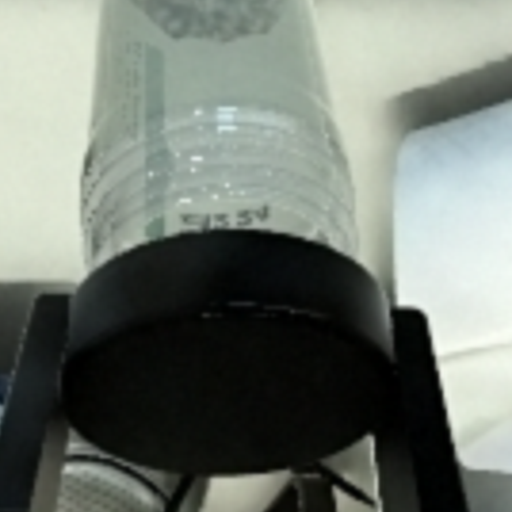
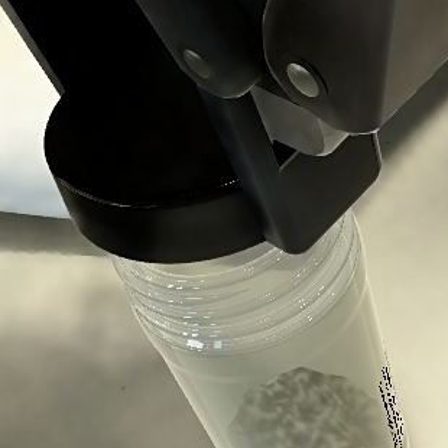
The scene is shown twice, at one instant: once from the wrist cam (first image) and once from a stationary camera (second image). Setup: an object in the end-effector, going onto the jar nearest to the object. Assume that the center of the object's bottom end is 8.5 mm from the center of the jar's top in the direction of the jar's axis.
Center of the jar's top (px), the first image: [224, 281]
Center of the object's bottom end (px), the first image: [229, 325]
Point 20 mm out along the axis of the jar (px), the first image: [231, 391]
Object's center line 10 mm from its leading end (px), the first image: [229, 385]
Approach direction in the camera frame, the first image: [-0.11, -0.62, 0.78]
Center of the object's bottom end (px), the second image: [201, 162]
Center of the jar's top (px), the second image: [216, 197]
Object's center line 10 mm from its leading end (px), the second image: [188, 116]
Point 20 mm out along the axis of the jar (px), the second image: [181, 111]
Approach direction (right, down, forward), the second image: [0.30, 0.61, 0.73]
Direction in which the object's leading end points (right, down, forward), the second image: [0.21, 0.64, 0.74]
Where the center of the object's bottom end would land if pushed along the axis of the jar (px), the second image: [215, 197]
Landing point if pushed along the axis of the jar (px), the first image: [226, 281]
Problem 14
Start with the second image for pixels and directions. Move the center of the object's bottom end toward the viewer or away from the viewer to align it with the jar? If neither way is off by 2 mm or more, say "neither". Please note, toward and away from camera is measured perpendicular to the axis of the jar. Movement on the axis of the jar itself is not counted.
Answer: neither
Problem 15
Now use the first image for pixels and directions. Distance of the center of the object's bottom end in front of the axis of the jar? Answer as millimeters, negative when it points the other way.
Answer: 0.1
